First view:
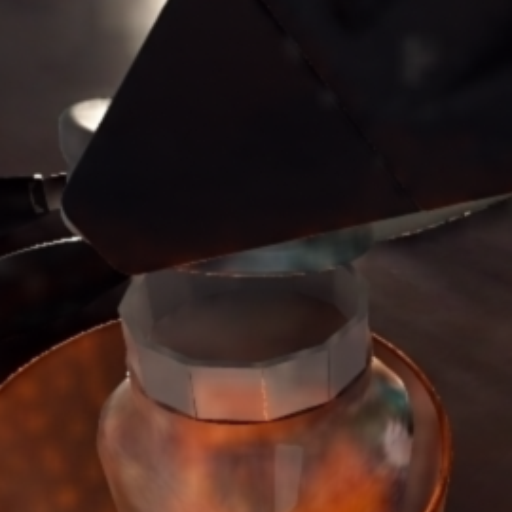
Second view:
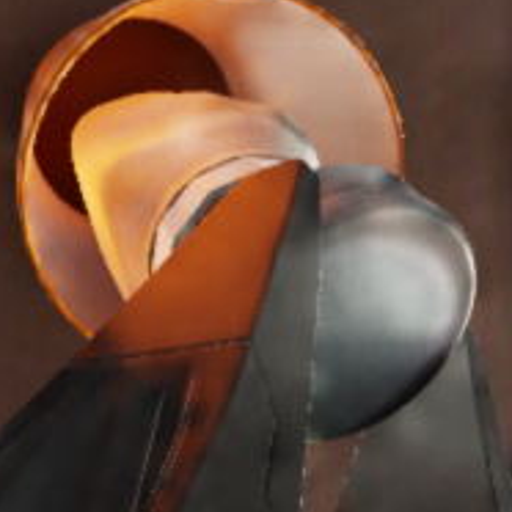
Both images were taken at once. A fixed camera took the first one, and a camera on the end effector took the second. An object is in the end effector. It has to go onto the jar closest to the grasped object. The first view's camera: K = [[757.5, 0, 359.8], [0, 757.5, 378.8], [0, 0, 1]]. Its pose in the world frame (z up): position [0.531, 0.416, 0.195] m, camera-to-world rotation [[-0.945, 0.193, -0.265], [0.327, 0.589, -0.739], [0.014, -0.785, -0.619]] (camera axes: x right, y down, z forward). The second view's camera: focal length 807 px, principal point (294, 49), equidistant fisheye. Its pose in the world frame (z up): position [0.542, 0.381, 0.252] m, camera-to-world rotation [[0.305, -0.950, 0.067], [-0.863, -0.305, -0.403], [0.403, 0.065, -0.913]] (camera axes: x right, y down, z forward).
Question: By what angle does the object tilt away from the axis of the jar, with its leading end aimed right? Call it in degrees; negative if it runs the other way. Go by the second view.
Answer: -3
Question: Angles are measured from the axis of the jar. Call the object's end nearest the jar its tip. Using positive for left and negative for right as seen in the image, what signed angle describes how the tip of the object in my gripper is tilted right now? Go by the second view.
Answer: 3°
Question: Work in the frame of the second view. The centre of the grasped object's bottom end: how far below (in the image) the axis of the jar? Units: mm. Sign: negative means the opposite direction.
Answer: -0.6
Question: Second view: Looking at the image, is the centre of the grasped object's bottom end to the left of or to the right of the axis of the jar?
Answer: Right
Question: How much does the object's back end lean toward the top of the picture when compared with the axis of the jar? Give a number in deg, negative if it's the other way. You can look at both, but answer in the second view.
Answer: -12
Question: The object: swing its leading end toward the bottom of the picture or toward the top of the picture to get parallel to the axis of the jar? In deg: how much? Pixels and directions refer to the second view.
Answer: 12 deg down
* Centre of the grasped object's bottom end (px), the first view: (224, 221)
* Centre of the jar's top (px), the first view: (247, 294)
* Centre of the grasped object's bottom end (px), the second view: (318, 288)
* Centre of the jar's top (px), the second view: (271, 274)
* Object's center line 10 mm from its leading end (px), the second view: (351, 322)
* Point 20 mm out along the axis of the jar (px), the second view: (324, 317)
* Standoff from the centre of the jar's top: 10.4 mm
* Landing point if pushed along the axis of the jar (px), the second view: (291, 268)
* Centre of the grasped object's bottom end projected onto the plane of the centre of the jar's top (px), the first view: (231, 285)
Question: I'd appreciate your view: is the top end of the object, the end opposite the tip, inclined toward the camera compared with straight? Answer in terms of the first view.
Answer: No
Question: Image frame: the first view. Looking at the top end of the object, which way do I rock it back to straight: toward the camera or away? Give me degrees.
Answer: Toward the camera, 9°
